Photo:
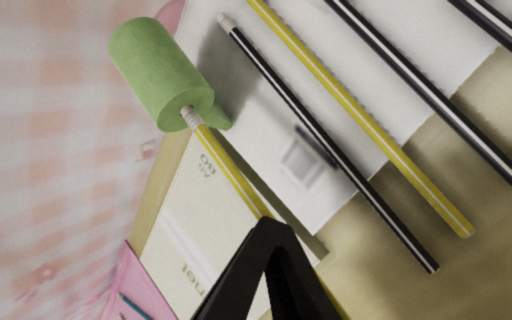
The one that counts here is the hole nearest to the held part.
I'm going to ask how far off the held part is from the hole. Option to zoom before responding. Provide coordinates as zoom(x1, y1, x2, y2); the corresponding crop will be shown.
zoom(150, 70, 250, 170)
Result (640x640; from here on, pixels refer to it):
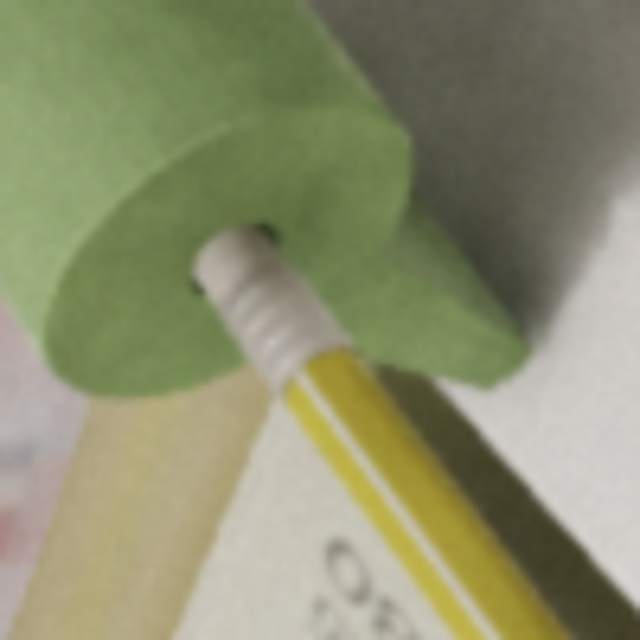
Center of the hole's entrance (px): (236, 260)
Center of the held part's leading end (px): (227, 251)
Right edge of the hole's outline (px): (279, 230)
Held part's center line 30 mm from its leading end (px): (421, 514)
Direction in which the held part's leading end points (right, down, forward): [-0.58, -0.73, 0.36]
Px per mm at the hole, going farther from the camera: 6.1
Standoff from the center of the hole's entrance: 0.3 mm
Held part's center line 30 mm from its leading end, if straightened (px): (428, 530)
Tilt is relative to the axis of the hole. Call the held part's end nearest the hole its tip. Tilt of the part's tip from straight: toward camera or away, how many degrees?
Away, 6°
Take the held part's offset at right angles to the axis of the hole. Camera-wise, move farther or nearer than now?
Farther
